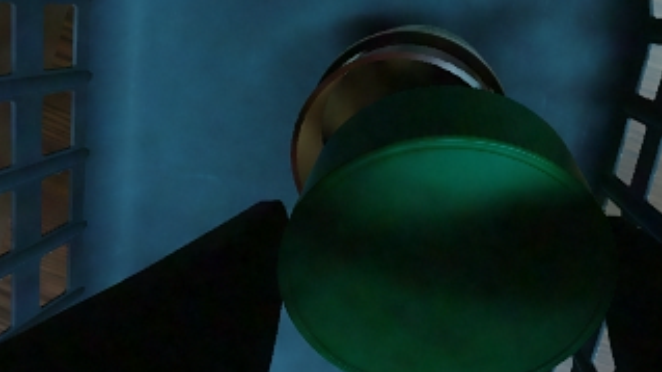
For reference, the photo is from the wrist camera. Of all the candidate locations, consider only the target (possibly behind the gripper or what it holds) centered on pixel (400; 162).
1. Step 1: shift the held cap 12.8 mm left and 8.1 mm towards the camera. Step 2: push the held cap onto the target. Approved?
Not yet. Swing the held cap's rear end 3° left and 10° towards the camera, pivoting on its leading end. Then make that move, and slide it straight on.
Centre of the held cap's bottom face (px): [444, 211]
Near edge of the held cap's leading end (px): [466, 86]
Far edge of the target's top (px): [388, 262]
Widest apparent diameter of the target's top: 224 px
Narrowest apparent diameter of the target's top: 207 px
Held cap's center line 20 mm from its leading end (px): [446, 275]
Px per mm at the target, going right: 3.8
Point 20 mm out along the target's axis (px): [390, 197]
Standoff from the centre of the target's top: 8.0 mm
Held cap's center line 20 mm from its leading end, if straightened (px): [444, 261]
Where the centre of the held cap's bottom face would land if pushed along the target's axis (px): [444, 197]
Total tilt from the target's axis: 10°
